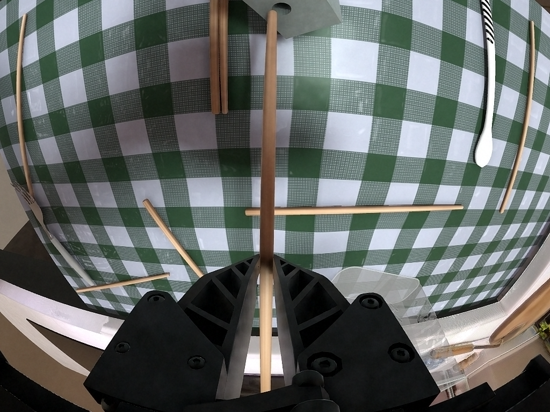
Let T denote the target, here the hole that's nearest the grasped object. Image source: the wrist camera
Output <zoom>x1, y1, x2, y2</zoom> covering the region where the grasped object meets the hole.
<zoom>210, 0, 310, 100</zoom>
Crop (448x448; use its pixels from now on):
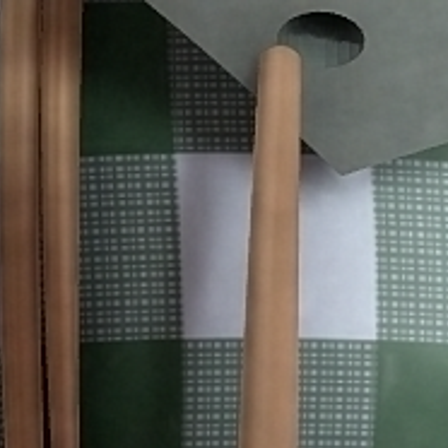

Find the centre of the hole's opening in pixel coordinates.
(320, 40)

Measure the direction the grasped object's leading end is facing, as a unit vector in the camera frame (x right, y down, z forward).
[0.02, -0.99, -0.16]

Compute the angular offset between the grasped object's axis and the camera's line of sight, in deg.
54°

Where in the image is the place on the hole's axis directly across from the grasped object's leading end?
(320, 54)

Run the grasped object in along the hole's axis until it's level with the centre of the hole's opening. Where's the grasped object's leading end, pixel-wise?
(280, 38)

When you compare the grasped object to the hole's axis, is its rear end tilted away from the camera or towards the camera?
Away

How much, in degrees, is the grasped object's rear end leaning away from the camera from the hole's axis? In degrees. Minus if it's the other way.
9

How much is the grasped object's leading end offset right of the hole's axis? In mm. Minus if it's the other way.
-4

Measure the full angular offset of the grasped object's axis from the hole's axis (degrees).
9°
